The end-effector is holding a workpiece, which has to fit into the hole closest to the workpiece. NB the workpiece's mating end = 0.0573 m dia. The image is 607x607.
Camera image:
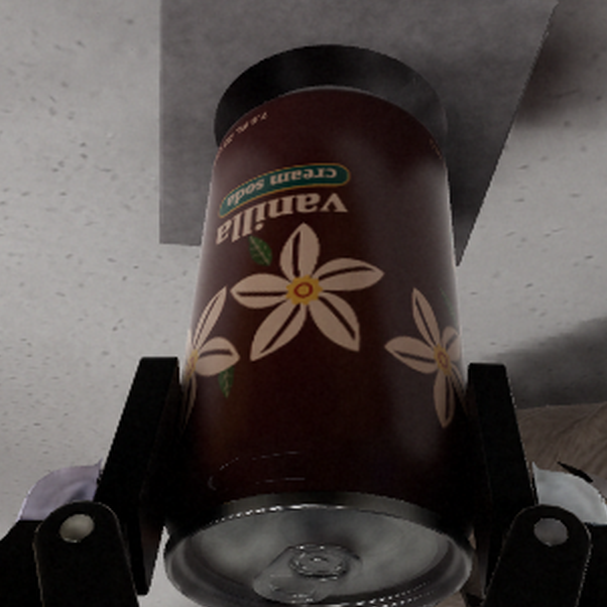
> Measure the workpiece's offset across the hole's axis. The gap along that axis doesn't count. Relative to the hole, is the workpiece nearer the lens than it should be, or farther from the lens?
Farther
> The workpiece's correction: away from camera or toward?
Toward the camera.
